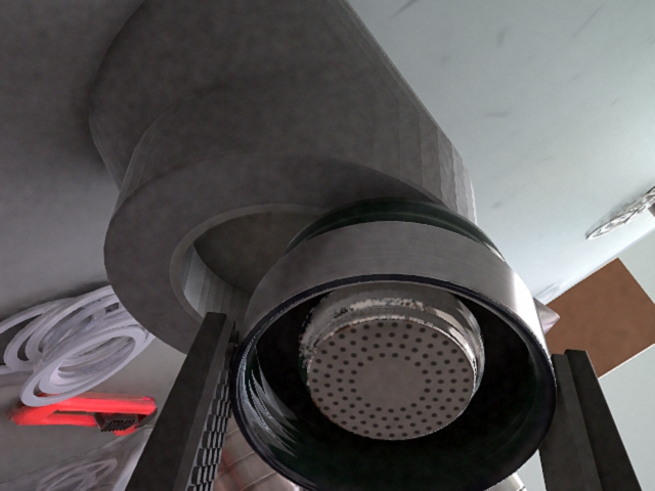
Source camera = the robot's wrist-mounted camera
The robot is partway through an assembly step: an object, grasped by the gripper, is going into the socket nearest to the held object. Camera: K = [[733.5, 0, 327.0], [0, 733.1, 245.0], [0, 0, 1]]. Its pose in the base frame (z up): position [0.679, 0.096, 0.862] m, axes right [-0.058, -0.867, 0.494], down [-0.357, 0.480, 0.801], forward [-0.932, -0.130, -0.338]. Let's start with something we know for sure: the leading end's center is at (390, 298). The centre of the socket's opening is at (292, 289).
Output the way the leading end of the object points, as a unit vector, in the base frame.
[-0.58, -0.44, -0.68]

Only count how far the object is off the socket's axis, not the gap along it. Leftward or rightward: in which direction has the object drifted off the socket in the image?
Rightward

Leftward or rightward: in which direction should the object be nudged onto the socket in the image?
Leftward

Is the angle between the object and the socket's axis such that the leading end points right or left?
right

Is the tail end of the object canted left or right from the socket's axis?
left

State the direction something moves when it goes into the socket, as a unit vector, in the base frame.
[-0.34, -0.49, -0.80]

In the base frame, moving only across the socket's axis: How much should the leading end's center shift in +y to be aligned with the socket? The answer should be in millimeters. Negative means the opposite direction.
23.9
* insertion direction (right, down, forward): [0.05, -0.76, 0.65]
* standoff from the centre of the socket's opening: 9.5 mm

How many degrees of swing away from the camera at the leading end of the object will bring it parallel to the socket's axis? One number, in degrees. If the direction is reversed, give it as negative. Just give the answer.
-16

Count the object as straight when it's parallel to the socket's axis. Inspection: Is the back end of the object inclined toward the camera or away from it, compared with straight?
The back end is inclined 16° toward the camera.
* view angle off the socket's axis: 53°
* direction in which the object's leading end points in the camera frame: [0.08, -0.55, 0.83]
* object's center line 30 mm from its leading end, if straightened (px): (391, 406)
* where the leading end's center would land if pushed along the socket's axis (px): (390, 269)

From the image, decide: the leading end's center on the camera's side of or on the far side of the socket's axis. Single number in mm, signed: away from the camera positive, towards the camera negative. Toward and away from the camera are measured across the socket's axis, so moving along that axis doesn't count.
-10.6

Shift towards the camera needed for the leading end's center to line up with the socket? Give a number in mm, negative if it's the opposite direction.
-10.6
